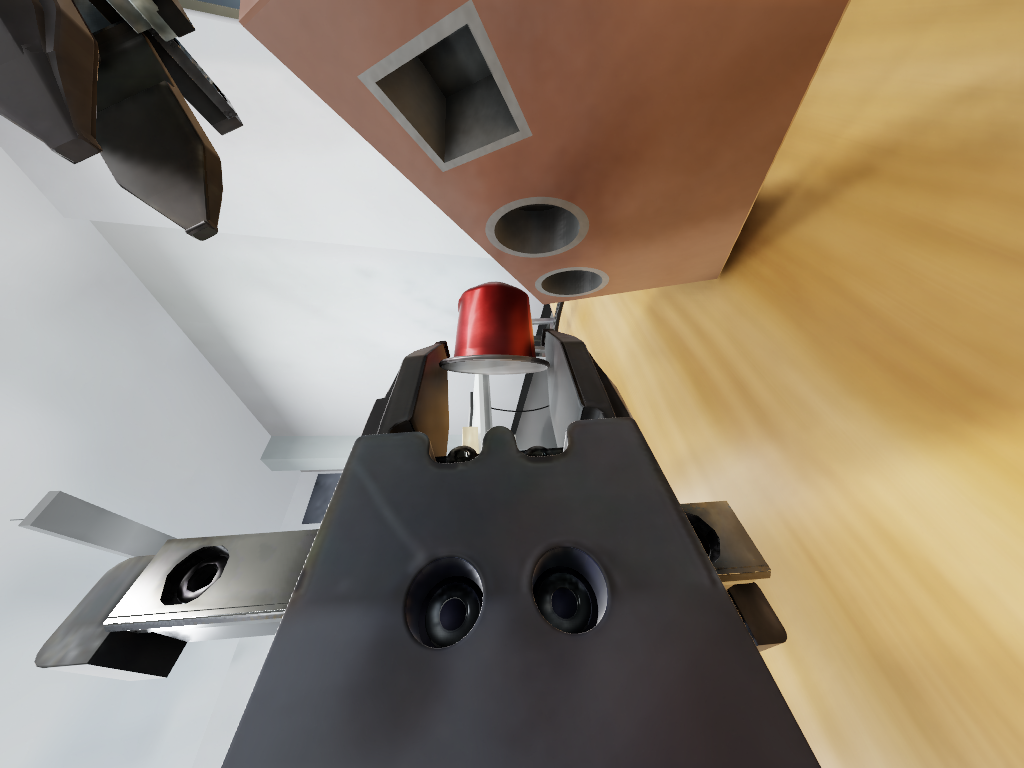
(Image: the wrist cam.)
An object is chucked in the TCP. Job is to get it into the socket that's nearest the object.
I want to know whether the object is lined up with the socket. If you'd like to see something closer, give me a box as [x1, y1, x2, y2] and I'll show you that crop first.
[330, 50, 630, 350]
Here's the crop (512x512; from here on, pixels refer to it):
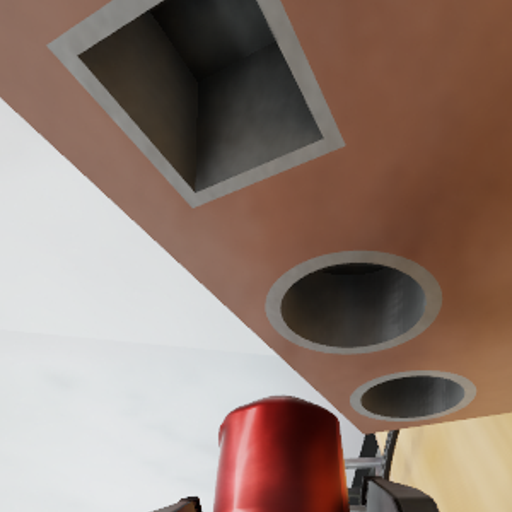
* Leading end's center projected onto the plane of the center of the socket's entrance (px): [283, 324]
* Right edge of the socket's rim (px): [424, 311]
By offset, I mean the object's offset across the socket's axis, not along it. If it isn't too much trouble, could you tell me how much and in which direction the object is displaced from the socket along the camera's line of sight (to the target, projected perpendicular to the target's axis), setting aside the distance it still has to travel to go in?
4.6 mm away from the camera
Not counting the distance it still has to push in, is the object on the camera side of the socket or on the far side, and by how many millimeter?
On the far side, 4.6 mm.
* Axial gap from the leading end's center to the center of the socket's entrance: 17.4 mm
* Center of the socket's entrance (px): [352, 311]
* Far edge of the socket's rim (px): [347, 347]
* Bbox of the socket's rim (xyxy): [280, 262, 426, 347]
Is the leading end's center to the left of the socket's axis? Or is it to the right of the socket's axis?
Left
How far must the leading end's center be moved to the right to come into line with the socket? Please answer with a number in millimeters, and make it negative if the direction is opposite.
13.9
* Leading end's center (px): [282, 406]
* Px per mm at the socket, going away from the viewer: 3.0
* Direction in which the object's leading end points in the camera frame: [0.00, -1.00, 0.08]
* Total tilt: 0°
